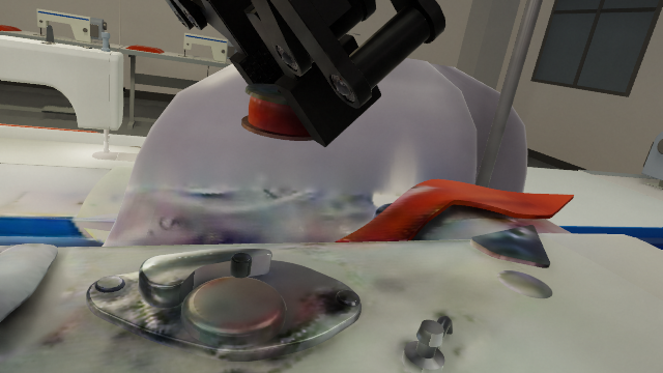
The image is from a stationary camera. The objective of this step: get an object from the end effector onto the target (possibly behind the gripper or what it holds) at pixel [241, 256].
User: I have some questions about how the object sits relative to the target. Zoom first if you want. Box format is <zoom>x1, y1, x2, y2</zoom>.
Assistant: <zoom>200, 80, 430, 310</zoom>
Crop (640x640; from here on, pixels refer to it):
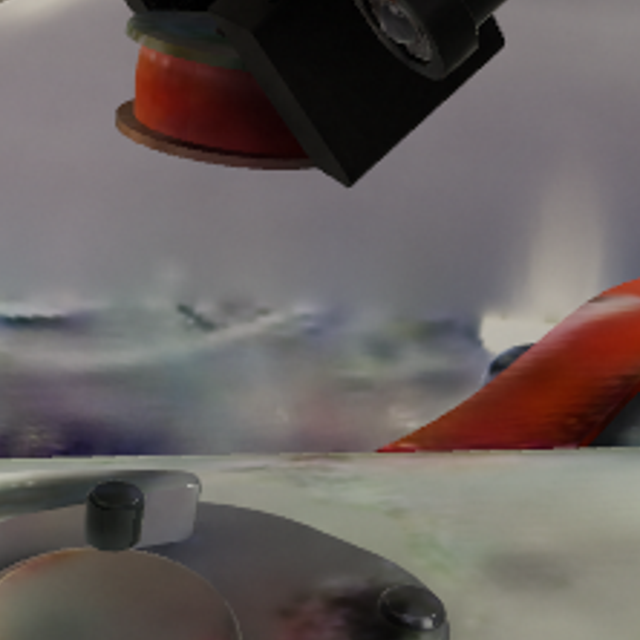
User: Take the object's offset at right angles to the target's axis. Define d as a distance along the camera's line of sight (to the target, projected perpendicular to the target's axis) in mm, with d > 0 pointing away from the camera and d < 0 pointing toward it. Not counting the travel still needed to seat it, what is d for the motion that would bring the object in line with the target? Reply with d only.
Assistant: -5.4
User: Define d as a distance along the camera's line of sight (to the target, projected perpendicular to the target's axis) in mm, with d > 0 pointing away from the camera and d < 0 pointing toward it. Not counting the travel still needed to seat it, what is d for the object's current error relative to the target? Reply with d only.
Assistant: 5.4
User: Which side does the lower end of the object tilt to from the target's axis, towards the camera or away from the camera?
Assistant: away
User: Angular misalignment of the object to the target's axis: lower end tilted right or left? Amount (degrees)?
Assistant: right, 1°
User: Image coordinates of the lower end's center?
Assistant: (233, 134)
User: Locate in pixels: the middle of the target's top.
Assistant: (116, 492)
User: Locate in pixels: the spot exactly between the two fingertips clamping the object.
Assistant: (324, 55)
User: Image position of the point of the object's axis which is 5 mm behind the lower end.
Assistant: (239, 81)
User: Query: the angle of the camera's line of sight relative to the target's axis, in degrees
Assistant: 61°
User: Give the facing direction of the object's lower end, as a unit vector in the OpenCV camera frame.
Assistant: [-0.15, 0.91, 0.38]
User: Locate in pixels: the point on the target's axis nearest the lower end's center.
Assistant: (154, 135)
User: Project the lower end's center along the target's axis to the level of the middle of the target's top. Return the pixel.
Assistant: (189, 472)
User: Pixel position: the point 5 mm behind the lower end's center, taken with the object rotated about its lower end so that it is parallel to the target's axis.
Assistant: (240, 80)
